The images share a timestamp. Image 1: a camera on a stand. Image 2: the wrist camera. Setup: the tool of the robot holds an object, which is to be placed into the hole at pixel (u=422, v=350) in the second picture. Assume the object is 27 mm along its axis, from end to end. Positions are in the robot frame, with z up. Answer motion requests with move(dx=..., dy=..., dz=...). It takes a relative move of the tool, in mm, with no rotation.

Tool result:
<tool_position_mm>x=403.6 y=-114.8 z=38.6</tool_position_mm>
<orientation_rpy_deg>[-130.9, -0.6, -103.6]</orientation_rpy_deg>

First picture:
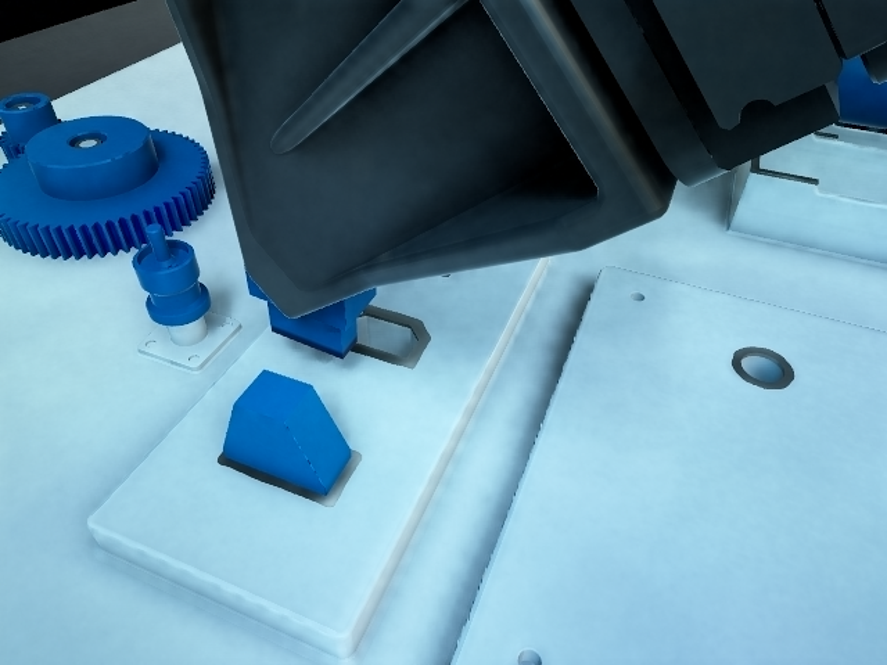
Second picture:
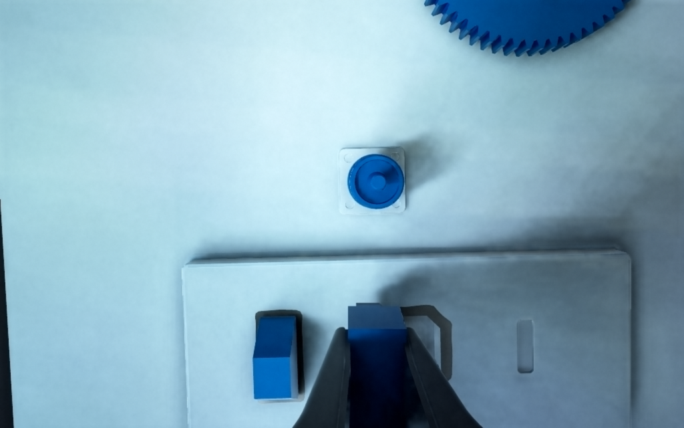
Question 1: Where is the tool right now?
x=403.6 y=-114.8 z=38.6
